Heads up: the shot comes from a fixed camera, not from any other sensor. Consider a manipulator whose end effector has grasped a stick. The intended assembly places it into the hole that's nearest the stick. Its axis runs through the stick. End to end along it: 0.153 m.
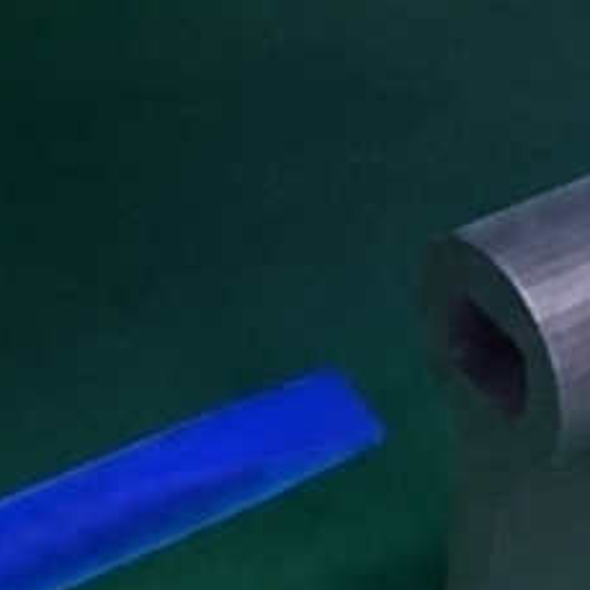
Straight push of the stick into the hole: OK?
Yes. It's lined up and straight, so guide it straight in.
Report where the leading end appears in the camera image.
(360, 402)
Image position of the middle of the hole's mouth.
(486, 356)
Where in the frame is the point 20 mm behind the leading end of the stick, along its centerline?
(157, 491)
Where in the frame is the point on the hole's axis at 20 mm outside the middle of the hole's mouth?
(297, 440)
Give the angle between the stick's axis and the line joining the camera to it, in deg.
66.1
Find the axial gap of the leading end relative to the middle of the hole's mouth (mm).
13
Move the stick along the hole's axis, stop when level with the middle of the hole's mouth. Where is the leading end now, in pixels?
(482, 348)
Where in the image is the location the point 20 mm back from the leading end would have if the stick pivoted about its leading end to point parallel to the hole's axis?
(157, 491)
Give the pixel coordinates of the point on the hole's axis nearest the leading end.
(364, 410)
